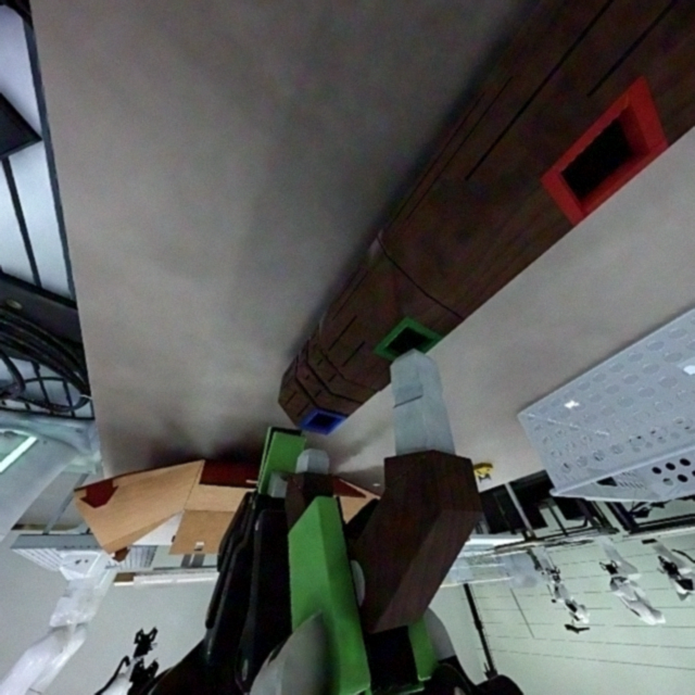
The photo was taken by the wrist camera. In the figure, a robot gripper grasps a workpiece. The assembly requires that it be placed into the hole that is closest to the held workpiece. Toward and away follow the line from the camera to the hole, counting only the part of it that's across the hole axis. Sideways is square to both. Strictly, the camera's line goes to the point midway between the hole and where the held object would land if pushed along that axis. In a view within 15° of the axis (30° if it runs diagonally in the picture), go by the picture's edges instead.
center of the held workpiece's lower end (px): (412, 357)
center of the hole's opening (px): (407, 345)
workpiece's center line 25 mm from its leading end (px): (421, 426)
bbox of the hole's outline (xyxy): [383, 326, 432, 361]
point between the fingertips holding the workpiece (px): (338, 517)
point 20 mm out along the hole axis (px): (422, 384)
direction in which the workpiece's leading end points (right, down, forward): [0.05, -0.82, 0.57]
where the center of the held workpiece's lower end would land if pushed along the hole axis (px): (405, 338)

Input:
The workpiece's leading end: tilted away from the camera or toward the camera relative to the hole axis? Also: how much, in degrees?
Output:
8° toward

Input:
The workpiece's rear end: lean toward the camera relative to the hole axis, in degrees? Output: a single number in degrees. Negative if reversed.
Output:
-8

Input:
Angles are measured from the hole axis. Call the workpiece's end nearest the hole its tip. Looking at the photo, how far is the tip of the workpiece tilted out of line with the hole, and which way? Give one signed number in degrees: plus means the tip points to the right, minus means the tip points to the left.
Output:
11°

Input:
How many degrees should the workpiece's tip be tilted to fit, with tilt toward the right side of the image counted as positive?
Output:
-11°

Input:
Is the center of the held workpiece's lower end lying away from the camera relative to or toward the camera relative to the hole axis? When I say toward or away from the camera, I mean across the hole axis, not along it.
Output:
toward

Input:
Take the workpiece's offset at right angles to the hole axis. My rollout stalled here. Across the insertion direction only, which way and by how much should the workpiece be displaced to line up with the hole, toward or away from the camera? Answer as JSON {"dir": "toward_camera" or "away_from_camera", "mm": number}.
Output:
{"dir": "away_from_camera", "mm": 4.0}
